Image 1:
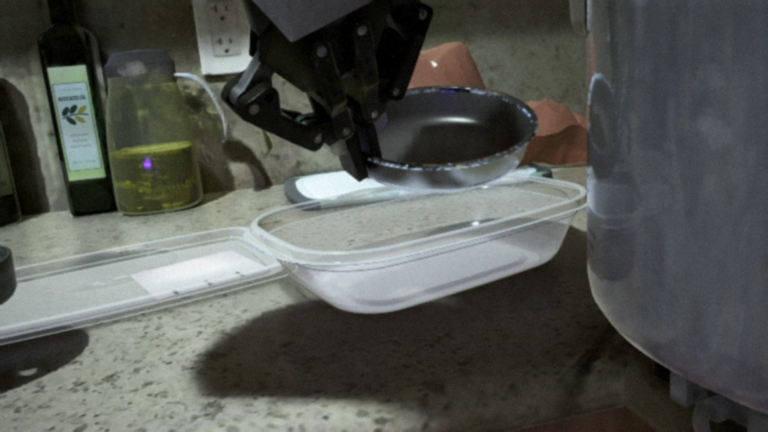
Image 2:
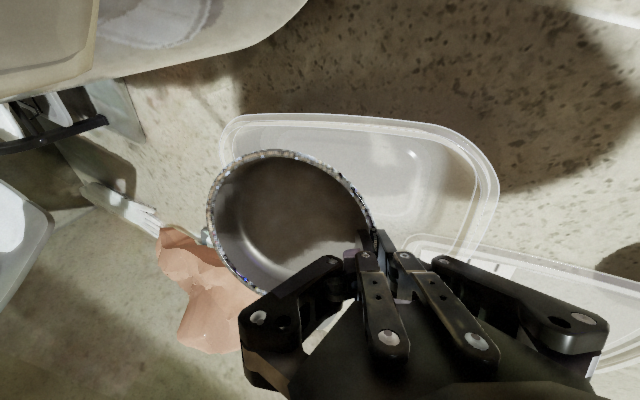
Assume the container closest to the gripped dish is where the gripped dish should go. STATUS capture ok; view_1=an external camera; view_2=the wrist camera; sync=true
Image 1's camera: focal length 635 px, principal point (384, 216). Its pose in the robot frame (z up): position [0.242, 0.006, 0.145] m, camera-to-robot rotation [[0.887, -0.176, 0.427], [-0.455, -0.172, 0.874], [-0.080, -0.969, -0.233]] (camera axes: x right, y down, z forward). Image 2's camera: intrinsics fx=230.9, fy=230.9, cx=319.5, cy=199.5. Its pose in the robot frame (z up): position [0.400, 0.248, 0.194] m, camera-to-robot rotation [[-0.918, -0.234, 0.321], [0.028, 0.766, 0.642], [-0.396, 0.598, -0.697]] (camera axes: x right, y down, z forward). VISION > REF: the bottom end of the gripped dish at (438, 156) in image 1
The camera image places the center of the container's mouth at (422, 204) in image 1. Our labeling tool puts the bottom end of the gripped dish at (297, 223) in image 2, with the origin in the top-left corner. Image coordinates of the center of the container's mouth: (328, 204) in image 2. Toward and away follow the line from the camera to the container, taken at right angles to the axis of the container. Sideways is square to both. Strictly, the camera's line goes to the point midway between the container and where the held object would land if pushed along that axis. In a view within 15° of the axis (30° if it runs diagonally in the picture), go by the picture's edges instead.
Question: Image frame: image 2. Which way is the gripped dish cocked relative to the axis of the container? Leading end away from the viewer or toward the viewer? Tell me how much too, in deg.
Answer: away, 19 degrees

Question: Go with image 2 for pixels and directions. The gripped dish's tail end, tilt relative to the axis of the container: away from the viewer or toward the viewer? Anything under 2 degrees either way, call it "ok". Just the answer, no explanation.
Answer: toward

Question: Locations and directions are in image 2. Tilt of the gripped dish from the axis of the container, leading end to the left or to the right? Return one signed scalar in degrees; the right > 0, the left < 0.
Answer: 0

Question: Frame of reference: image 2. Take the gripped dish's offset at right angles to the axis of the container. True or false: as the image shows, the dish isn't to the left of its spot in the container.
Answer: False
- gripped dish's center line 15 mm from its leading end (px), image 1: (438, 136)
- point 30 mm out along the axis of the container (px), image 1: (419, 162)
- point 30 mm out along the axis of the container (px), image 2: (315, 226)
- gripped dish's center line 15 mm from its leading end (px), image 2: (290, 232)
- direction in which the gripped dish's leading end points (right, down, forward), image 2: [0.25, -0.38, 0.89]
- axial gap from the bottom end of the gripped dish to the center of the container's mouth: 33 mm
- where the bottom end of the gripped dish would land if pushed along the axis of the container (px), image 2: (313, 200)
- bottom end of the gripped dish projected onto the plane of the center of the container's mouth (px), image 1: (441, 201)

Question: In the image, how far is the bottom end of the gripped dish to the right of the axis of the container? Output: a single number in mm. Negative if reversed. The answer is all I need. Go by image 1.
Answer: 14

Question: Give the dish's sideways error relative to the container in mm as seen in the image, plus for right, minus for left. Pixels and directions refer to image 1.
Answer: +14 mm
